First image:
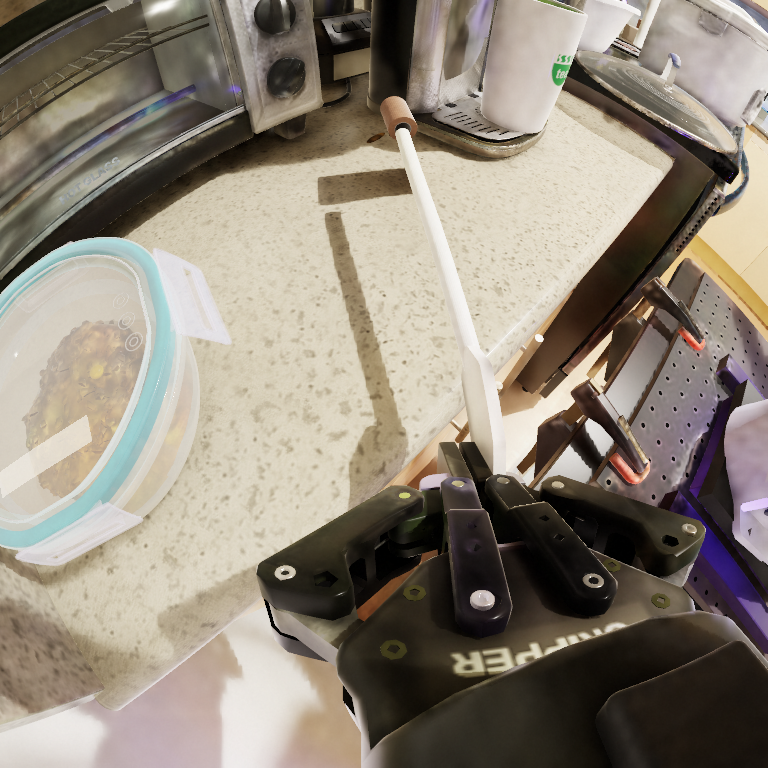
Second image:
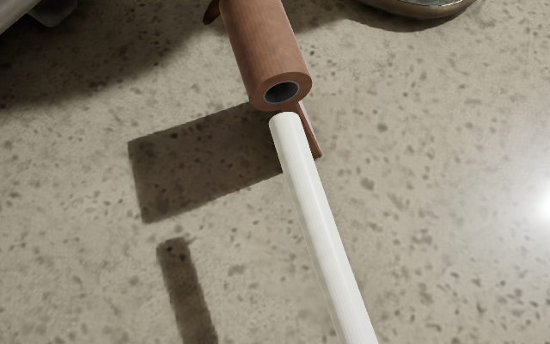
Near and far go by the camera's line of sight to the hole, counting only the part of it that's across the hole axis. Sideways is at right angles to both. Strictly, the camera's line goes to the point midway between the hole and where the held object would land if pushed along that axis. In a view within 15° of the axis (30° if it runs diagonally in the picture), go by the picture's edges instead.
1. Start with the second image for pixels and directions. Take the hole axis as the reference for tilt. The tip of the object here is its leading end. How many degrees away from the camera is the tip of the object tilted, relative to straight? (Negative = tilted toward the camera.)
-5.9°
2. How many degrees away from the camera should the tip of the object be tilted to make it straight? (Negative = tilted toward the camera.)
5.9°
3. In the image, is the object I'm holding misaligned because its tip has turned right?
Yes
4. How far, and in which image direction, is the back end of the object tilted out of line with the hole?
2.7° to the left
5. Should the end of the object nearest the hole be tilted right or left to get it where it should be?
left
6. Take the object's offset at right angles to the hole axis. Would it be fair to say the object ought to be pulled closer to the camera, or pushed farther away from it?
pushed
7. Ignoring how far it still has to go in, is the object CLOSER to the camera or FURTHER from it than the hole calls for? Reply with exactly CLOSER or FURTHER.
CLOSER
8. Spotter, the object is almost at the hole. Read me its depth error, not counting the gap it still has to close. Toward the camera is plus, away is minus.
+2.8 mm
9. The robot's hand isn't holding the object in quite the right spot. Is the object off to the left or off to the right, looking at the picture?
It's off to the left.
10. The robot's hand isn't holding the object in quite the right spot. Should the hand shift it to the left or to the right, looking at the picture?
It should shift it to the right.
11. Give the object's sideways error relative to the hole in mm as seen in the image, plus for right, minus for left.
-2.3 mm
